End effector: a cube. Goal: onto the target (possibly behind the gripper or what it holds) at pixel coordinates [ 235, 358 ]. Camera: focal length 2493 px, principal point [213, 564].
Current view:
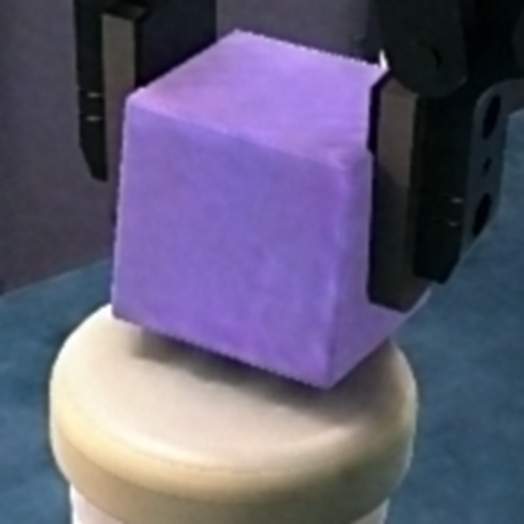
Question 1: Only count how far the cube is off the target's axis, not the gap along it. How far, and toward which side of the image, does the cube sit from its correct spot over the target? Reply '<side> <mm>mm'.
right 5mm
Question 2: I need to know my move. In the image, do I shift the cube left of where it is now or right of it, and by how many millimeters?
Left of it, 5 mm
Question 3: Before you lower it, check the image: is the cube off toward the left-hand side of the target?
No
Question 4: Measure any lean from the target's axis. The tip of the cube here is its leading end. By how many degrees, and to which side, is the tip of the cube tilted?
3° to the left
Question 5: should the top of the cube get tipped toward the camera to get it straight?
yes
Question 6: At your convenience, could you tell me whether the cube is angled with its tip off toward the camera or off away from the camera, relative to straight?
Toward
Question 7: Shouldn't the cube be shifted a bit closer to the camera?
Yes
